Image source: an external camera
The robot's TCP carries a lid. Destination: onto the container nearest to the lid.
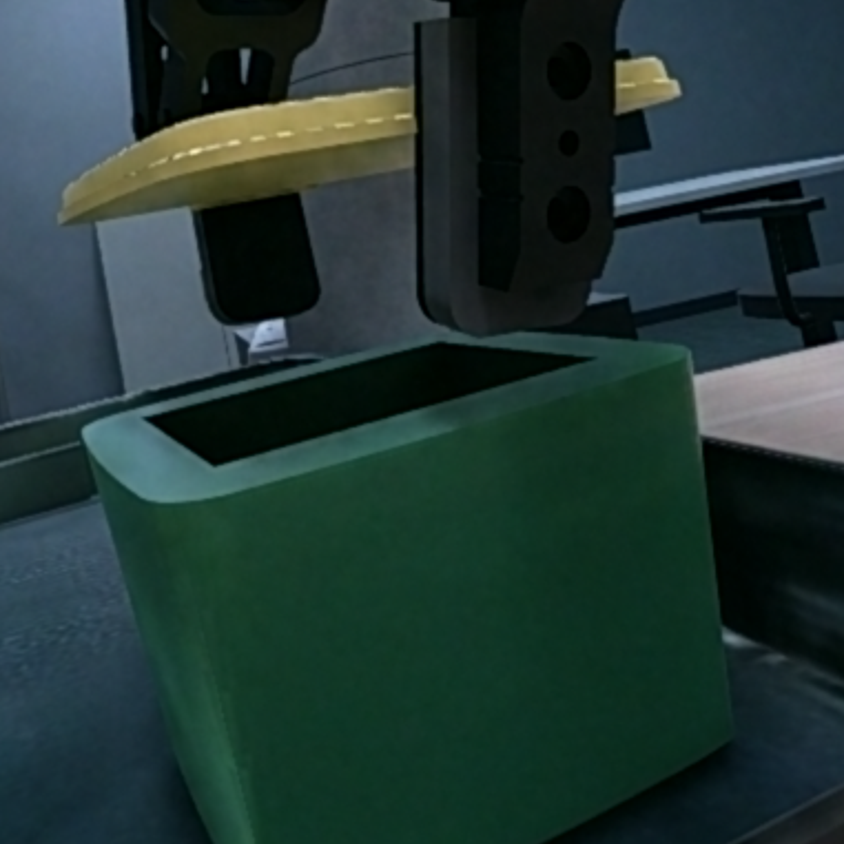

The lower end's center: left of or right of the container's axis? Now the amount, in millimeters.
5.5 mm right
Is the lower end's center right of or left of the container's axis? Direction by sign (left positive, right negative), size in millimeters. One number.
-5.5
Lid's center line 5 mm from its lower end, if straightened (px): [340, 143]
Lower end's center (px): [346, 173]
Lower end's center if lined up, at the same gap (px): [313, 178]
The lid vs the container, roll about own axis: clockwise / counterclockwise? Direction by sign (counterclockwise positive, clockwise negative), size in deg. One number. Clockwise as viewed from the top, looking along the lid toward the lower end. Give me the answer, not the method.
8
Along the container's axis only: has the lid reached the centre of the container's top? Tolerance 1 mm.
No
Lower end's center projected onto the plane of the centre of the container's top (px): [387, 380]
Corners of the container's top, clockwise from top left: [70, 423], [465, 325], [740, 348], [134, 522]
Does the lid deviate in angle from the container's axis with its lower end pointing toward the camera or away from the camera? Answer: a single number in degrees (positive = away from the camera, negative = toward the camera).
0
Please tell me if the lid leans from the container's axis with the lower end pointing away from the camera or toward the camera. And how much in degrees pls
0°
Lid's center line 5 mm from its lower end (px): [340, 143]
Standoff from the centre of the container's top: 34.7 mm
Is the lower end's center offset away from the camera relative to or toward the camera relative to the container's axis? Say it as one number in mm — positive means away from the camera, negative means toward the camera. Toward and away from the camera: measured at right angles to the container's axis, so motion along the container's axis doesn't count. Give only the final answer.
4.1
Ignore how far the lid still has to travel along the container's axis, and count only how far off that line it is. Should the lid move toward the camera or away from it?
toward
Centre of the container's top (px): [355, 391]
